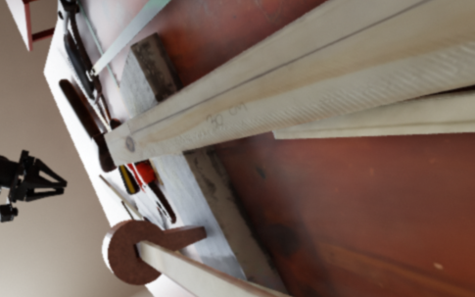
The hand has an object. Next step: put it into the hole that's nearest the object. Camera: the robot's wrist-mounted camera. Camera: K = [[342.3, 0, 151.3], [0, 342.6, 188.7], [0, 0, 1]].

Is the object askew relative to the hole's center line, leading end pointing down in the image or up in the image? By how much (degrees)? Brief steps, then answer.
Leading end at [144, 249]
50 mm back along its center line: [157, 257]
If it were straight, that would be at [159, 256]
The difference has a component of 1.2 px down in the image
At about 1.36 px/mm, that's 1.2 / 1.36 = 0.9 mm
Its tail end leans asin(0.9 / 50) = 1° that way, so its leading end points up in the image
Answer: 1 degree up

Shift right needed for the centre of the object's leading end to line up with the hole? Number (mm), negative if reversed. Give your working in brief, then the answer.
Leading end at [144, 249], hole at [139, 252]
Gap along the axis ≈ 19.3 mm
Pushed straight in, it lands at [139, 247]
Its miss has a component of 0.3 px left
Scale that way ≈ 1.04 px/mm
Offset = 0.3 / 1.04 = 0.3 mm
Answer: 0.3

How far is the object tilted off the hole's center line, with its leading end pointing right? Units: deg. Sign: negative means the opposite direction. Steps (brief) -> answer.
Leading end at [144, 249]
50 mm back along its center line: [157, 257]
If it were straight, that would be at [159, 256]
The difference has a component of 2.1 px left
At about 1.29 px/mm, that's 2.1 / 1.29 = 1.6 mm
Its tail end leans asin(1.6 / 50) = 2° that way, so its leading end points right
Answer: 2

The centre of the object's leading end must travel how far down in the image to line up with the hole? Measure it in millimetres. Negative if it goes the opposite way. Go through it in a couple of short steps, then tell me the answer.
Leading end at [144, 249], hole at [139, 252]
Gap along the axis ≈ 19.3 mm
Pushed straight in, it lands at [139, 247]
Its miss has a component of 4.6 px up in the image
Scale that way ≈ 1.08 px/mm
Offset = 4.6 / 1.08 = 4.3 mm
Answer: 4.3

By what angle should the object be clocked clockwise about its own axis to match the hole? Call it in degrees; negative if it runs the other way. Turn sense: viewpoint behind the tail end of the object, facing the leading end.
-10

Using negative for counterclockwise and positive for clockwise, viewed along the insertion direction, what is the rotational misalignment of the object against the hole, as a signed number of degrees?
+10°
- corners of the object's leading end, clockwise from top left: [139, 241], [146, 240], [148, 258], [141, 259]
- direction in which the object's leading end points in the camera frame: [-0.22, 0.06, 0.97]
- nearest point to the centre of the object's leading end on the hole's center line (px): [144, 254]
